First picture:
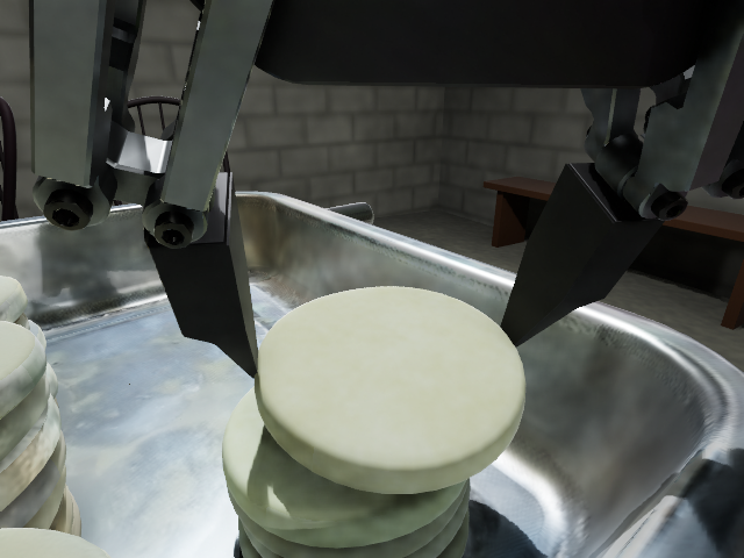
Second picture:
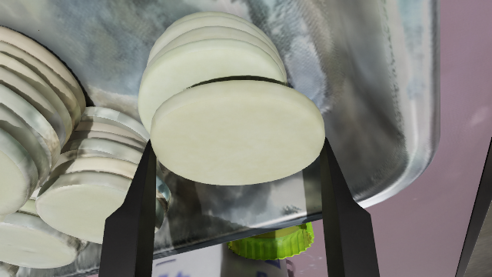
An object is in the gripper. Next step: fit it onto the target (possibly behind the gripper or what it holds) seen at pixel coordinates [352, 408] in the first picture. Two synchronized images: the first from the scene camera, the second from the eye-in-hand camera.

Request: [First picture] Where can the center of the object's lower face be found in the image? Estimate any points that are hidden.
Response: (388, 374)
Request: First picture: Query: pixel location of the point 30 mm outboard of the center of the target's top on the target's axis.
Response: (350, 321)
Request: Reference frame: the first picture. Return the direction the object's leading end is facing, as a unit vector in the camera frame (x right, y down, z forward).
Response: [-0.05, 0.84, 0.54]
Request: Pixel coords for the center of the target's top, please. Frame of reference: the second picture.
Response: (216, 118)
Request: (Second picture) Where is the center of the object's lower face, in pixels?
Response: (238, 135)
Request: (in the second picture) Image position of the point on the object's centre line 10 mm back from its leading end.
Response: (238, 153)
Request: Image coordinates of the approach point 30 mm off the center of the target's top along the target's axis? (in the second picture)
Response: (212, 166)
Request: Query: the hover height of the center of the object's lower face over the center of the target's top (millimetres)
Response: 11
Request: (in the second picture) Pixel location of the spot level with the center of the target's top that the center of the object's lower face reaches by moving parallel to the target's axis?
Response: (238, 119)
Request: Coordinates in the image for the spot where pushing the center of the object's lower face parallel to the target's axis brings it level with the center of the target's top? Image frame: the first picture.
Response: (388, 405)
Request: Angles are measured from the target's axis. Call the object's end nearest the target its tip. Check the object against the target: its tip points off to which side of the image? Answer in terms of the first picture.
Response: Left
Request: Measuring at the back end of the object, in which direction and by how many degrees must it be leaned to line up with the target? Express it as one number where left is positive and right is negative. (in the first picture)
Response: +3°
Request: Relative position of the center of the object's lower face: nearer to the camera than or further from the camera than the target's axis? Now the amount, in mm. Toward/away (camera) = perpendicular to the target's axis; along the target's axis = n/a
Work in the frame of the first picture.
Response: 2 mm further
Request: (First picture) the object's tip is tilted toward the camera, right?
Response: no
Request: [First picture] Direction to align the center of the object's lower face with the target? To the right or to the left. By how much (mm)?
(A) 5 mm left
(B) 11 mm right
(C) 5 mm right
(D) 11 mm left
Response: D
